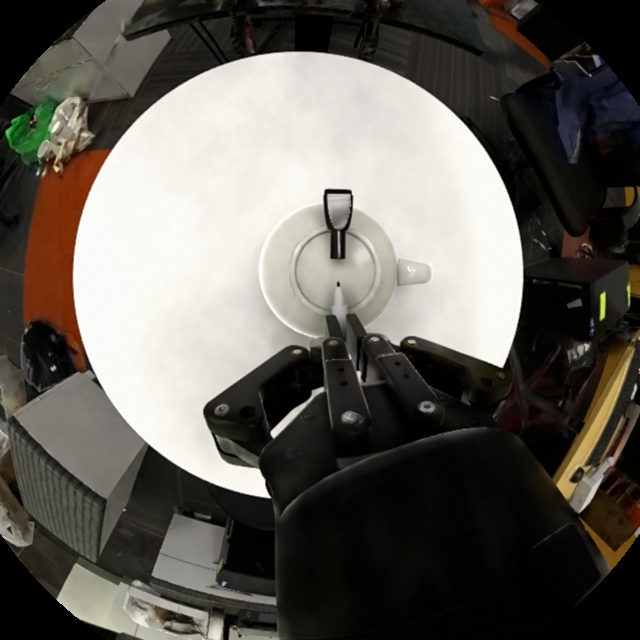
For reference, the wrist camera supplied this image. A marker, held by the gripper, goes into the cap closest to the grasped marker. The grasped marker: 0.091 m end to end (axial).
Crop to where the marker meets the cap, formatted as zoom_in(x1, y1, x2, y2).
zoom_in(300, 230, 400, 330)
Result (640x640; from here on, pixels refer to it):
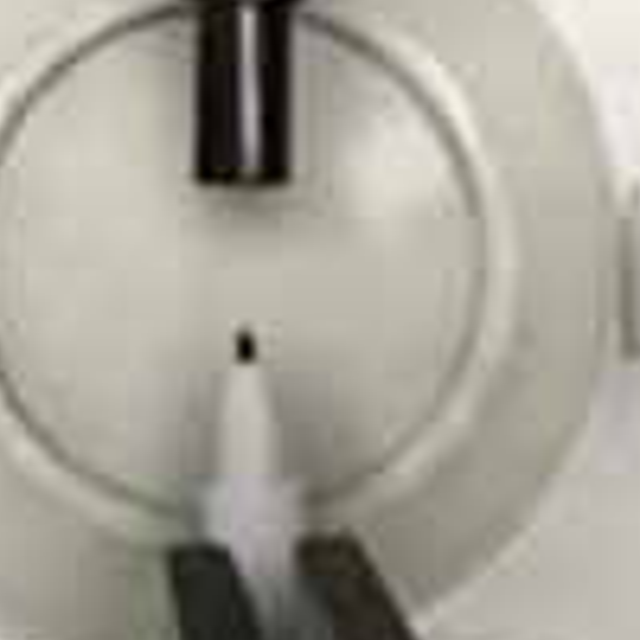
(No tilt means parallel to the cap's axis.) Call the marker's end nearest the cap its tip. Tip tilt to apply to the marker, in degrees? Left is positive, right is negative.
-4°
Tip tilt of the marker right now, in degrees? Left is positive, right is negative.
+4°
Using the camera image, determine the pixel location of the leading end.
[243, 323]
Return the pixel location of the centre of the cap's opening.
[242, 187]
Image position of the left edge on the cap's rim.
[205, 186]
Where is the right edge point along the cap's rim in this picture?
[278, 187]
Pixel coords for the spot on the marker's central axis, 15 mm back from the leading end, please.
[251, 471]
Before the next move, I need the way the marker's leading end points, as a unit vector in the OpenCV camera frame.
[-0.06, -0.99, -0.14]
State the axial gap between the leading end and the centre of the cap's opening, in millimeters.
13.9 mm
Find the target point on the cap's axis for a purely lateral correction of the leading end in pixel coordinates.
[241, 322]
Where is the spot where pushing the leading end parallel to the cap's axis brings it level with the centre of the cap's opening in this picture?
[245, 186]
